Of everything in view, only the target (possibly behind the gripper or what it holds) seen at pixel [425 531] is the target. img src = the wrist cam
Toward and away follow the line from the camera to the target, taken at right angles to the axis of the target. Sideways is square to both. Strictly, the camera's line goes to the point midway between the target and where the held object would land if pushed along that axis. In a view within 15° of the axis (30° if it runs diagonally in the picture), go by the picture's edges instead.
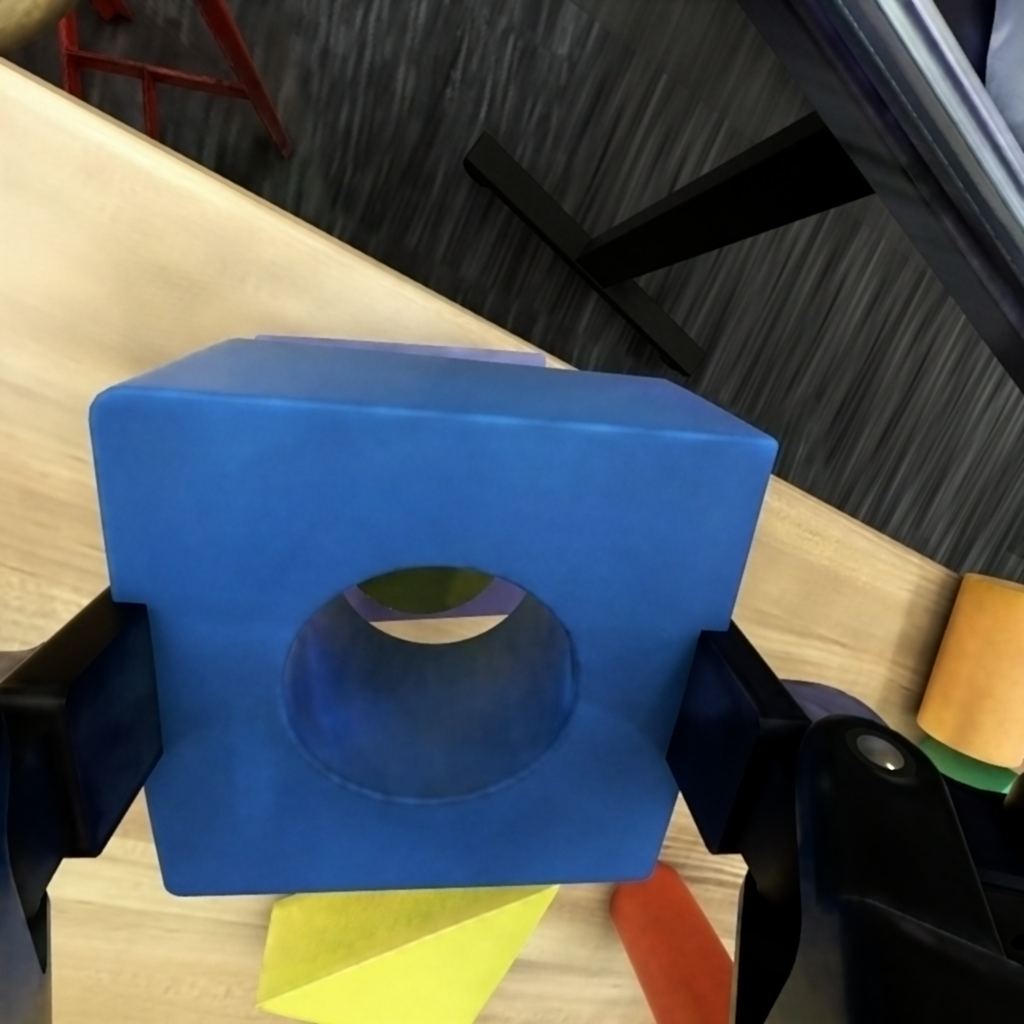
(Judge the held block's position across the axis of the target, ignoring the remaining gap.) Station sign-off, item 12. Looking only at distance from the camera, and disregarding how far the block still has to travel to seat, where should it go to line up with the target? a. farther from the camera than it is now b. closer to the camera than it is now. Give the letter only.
b

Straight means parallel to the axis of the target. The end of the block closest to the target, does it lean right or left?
It leans right.

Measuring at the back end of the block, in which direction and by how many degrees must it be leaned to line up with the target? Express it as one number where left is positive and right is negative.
-12°

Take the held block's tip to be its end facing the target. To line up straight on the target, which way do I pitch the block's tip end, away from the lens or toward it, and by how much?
Away from the lens, 6°
